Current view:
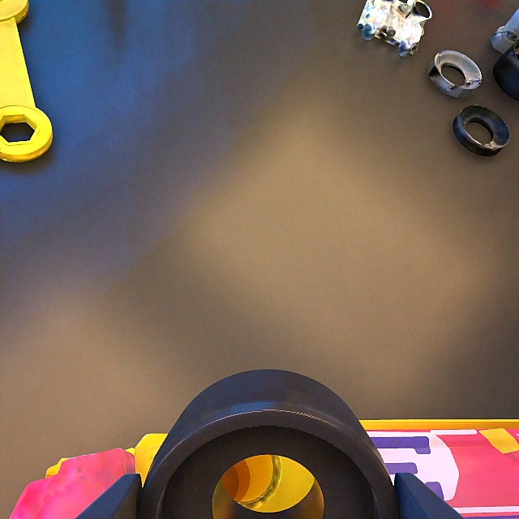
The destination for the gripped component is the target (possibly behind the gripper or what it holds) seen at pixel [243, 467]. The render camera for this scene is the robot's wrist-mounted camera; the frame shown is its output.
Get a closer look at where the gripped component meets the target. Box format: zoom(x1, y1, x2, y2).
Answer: zoom(120, 219, 420, 519)
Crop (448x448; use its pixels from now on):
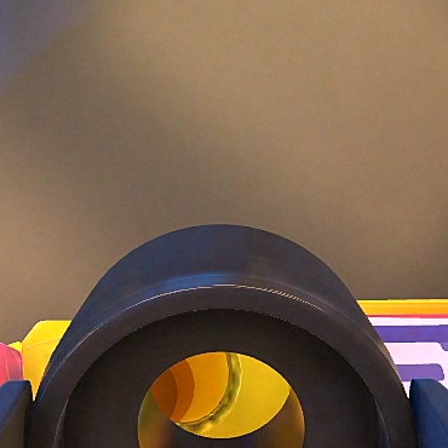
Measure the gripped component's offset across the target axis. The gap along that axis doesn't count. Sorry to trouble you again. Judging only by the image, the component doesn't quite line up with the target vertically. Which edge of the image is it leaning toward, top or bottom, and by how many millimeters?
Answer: Bottom, 2.1 mm
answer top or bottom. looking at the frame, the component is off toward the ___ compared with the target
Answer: bottom
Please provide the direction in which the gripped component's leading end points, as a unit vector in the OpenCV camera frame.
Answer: [0.01, -0.14, 0.99]
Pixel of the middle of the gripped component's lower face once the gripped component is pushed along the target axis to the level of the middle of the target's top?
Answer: [188, 383]
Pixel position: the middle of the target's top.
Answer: [184, 370]
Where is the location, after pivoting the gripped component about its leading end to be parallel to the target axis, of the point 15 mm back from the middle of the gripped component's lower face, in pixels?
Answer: [250, 354]
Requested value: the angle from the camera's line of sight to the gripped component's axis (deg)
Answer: 29°
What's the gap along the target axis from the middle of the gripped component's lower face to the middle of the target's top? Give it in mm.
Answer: Hard to tell when looking along the axis: roughly 16 to 31 mm. A side view would help.
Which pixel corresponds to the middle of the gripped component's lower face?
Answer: [220, 368]
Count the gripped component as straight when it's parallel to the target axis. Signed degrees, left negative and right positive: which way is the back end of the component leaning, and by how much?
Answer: -12°
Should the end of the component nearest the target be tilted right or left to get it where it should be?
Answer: left
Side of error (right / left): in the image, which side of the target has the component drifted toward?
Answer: Right
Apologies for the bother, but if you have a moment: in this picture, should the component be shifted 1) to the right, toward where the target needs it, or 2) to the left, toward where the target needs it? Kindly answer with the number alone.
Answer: 2
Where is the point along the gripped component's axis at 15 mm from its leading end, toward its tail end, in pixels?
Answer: [220, 430]
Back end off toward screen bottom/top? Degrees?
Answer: Toward screen bottom, 36°
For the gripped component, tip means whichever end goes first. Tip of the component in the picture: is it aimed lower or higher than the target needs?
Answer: higher
